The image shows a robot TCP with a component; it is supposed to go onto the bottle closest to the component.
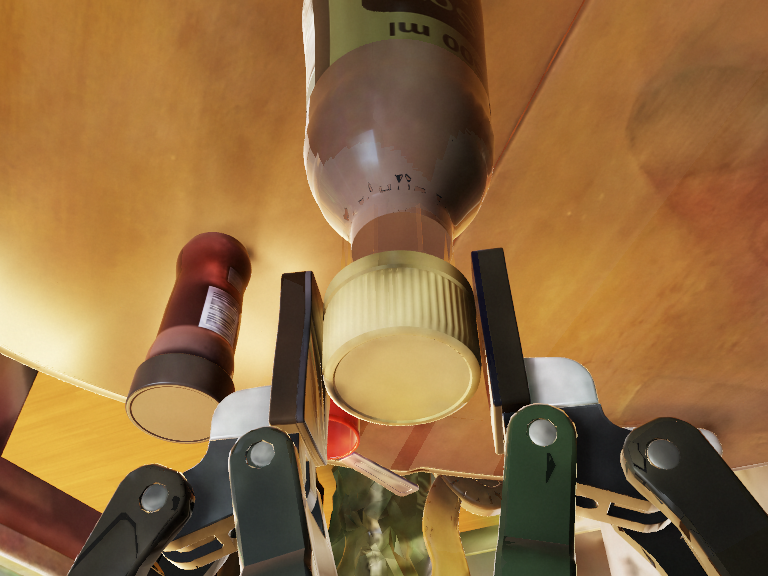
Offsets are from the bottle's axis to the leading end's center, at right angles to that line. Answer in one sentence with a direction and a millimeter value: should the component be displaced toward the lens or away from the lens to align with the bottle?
It should be displaced 2.8 mm away from the lens.
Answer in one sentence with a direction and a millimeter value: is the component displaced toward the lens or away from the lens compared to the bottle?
It is displaced 2.8 mm toward the lens.
